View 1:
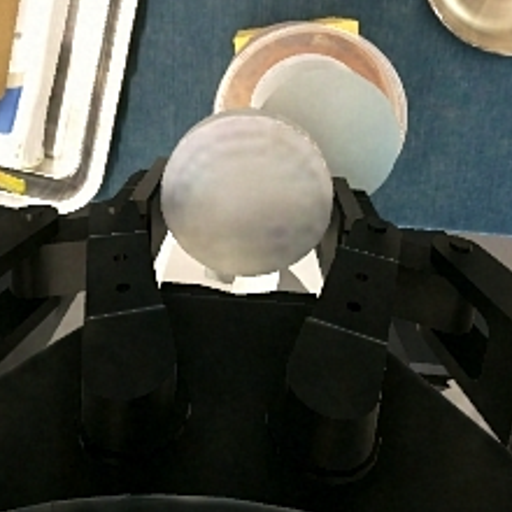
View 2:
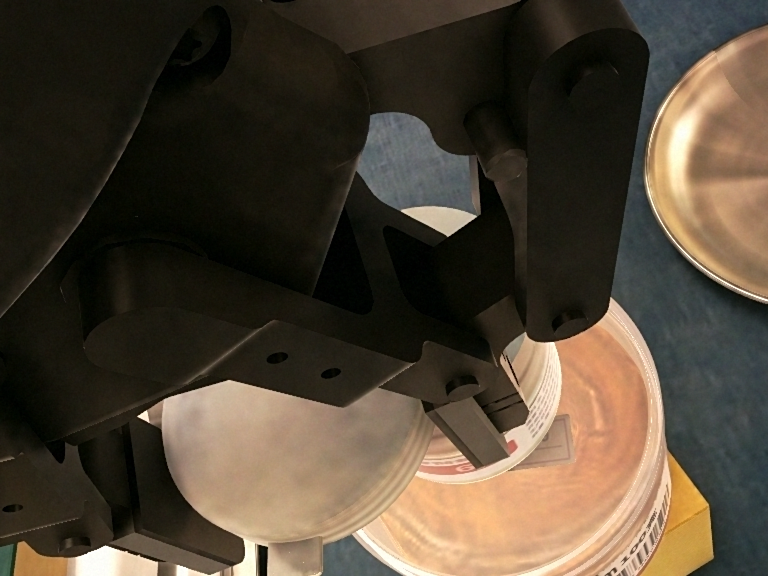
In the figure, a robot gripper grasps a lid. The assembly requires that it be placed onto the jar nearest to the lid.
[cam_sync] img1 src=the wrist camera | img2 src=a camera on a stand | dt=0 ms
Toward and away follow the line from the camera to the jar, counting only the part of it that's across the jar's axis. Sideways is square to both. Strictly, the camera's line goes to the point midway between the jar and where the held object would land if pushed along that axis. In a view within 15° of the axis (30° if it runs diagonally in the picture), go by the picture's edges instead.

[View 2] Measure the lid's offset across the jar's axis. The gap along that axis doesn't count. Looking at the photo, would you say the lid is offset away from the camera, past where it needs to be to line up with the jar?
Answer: No
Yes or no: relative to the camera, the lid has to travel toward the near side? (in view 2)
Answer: No
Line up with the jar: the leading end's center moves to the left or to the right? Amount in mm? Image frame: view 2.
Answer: Right, 28.1 mm
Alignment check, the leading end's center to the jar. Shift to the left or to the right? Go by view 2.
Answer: Right
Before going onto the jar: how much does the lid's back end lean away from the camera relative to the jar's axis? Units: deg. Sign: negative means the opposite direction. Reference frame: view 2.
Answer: +1
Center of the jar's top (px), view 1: (325, 142)
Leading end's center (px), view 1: (247, 186)
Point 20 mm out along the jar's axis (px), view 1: (338, 164)
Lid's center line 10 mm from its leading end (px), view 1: (246, 199)
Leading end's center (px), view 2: (307, 411)
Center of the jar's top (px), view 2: (410, 309)
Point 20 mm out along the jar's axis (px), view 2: (379, 261)
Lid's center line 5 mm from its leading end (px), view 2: (296, 402)
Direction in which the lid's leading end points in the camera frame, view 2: [0.33, 0.45, 0.83]
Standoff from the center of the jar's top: 4.4 mm
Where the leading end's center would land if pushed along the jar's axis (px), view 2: (316, 418)
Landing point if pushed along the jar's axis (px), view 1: (247, 180)
